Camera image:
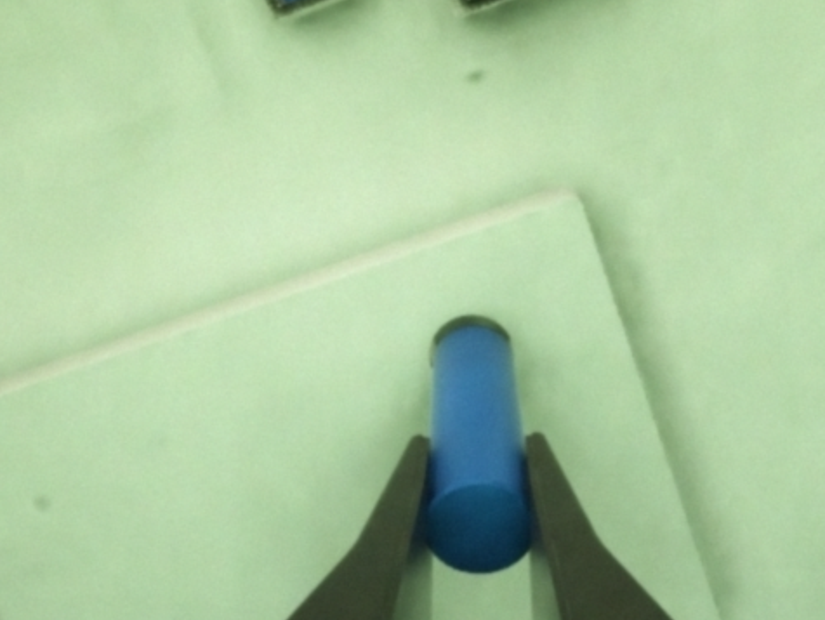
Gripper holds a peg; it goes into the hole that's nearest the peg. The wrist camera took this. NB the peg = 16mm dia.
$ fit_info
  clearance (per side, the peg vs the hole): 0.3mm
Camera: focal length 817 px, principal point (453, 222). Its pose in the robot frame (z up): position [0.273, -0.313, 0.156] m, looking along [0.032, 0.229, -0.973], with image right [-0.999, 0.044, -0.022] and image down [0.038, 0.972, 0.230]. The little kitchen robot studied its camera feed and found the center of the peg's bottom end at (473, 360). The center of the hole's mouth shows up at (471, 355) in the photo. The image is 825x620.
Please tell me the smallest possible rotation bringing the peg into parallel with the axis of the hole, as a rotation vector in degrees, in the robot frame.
[5, 1, 0]

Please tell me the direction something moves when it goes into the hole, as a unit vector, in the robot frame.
[0.00, 0.00, -1.00]

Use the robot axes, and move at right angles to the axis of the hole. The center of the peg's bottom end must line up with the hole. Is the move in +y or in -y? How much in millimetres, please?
-y, 0.3 mm

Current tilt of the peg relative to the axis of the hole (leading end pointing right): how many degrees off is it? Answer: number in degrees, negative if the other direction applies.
-1

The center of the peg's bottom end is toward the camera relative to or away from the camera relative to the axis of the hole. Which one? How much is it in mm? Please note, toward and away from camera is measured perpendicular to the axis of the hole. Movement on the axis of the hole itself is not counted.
Away, 0.3 mm

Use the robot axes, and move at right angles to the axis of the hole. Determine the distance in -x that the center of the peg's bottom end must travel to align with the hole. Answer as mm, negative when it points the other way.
-0.3

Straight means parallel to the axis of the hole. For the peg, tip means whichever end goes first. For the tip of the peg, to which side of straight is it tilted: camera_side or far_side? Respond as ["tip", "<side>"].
["tip", "camera_side"]

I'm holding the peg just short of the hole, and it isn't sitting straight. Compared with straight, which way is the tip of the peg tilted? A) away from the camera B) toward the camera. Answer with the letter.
B

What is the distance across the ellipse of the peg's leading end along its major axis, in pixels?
81 px

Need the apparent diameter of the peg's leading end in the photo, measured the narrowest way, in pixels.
72 px

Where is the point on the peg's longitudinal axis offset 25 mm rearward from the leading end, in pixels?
(476, 430)

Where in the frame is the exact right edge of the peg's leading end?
(514, 360)

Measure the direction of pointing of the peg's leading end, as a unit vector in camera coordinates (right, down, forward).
[0.01, -0.31, 0.95]

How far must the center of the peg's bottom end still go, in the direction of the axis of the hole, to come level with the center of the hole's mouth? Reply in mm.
1.9 mm

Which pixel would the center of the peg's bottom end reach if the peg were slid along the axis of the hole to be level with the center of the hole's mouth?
(473, 356)
